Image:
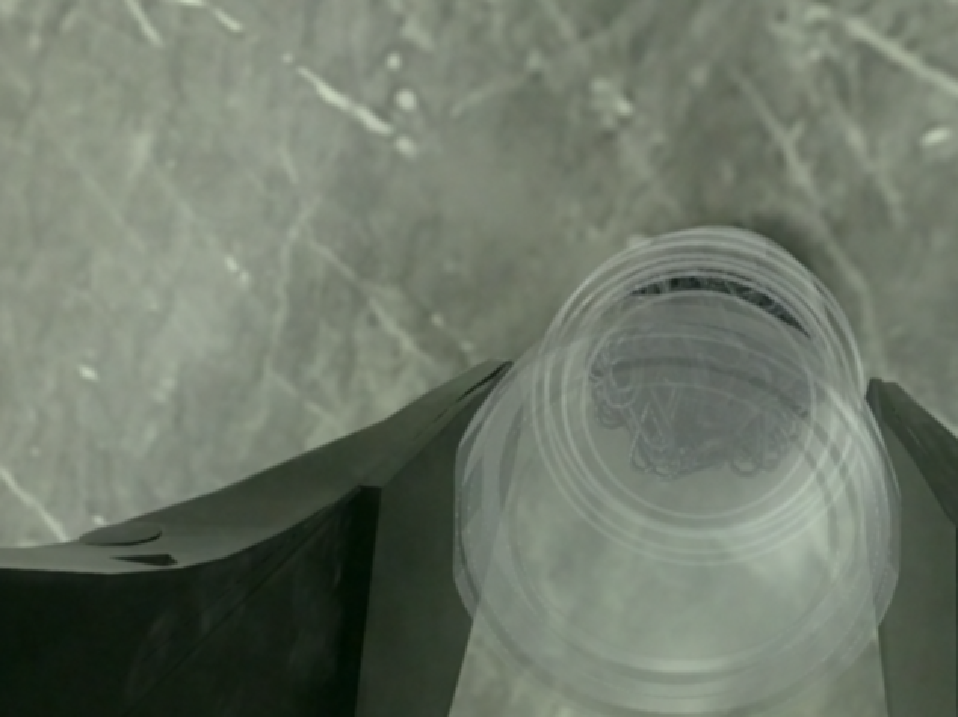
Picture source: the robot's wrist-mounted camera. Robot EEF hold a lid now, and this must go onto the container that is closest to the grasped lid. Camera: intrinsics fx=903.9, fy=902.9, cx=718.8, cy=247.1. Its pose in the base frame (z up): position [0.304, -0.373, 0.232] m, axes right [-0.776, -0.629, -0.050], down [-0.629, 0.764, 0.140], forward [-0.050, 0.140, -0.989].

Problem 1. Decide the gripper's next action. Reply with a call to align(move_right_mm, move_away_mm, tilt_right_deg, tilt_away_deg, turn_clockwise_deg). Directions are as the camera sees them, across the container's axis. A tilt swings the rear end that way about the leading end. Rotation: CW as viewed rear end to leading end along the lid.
align(-0.2, -2.1, -1, -4, 0)

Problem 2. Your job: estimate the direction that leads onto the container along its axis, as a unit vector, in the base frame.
[0.00, 0.00, -1.00]

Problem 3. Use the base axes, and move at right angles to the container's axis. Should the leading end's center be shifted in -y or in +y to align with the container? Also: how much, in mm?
-y, 1.8 mm

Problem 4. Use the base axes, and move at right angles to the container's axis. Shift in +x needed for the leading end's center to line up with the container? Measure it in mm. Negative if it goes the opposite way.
1.1
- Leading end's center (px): [679, 495]
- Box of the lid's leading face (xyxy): [472, 293, 889, 679]
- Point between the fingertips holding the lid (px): [690, 362]
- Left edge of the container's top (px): [561, 376]
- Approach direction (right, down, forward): [0.05, -0.14, 0.99]
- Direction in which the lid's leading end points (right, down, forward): [0.04, -0.21, 0.98]
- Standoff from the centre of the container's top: 32.3 mm
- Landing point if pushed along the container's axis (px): [696, 419]
